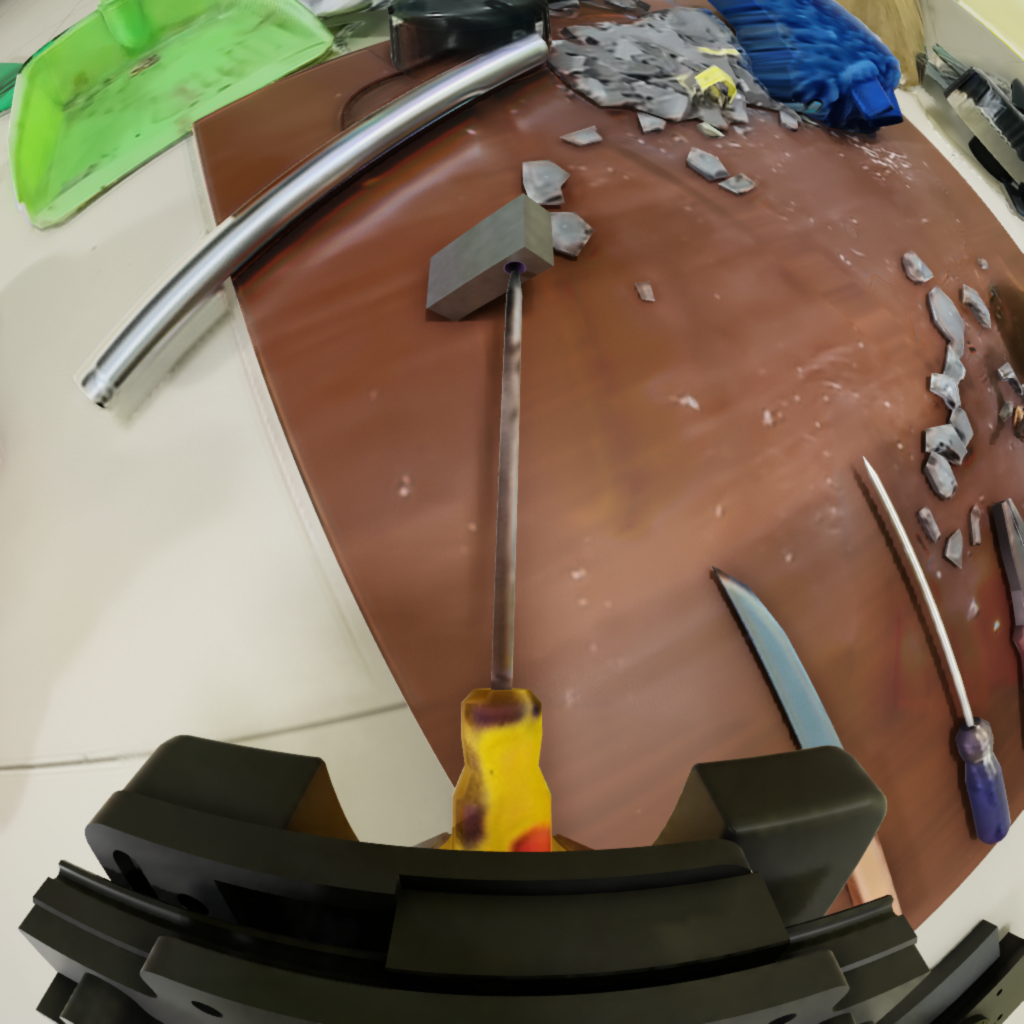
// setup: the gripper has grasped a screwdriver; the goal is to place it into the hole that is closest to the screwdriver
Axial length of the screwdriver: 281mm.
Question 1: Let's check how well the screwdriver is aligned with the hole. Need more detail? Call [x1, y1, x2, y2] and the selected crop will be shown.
[440, 230, 550, 340]
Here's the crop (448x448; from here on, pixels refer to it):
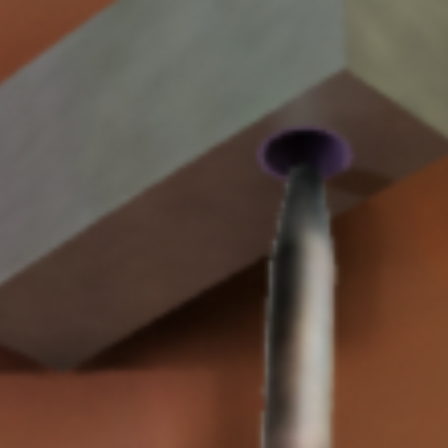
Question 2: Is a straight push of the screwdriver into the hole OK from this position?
Not yet. Swing the screwdriver's back end 4.4° away from the camera, pivoting on its leading end. Shift the screwdriver 2 mm toward the camera. Then push it straight in.
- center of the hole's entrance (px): [305, 155]
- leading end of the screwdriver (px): [305, 175]
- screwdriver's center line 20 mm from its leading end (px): [304, 334]
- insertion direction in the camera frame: [-0.01, -0.98, 0.21]
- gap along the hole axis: 1 mm
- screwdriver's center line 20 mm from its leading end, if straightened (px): [306, 344]
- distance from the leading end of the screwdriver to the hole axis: 2 mm
